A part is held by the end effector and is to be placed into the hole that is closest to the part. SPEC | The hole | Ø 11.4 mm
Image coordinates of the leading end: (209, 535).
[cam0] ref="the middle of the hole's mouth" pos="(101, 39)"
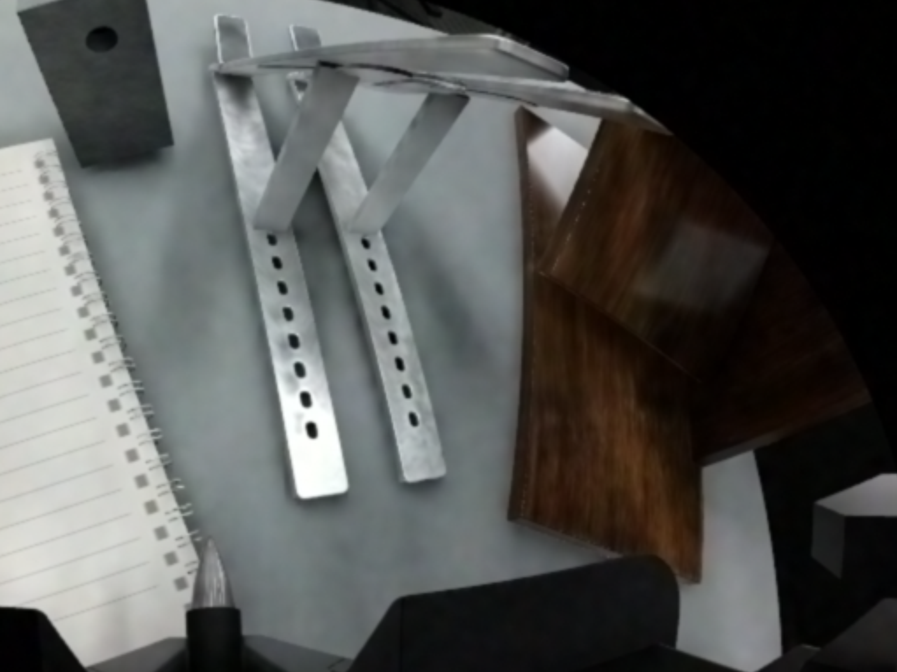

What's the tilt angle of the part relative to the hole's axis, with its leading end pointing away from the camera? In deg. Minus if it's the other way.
18

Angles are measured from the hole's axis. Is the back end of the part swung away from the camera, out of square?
No

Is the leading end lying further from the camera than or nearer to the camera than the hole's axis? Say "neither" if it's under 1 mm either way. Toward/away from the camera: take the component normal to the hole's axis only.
neither

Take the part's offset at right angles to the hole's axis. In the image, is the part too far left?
No

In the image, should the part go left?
Yes

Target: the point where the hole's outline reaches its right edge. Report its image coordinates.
(117, 36)

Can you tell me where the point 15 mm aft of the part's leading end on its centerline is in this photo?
(212, 604)

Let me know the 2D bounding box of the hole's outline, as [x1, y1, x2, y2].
[85, 26, 118, 52]

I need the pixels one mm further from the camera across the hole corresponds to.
2.2

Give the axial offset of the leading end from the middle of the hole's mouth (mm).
164.1

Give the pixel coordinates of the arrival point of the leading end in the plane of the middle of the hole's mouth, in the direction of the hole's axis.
(109, 39)

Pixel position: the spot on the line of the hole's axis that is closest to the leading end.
(196, 538)
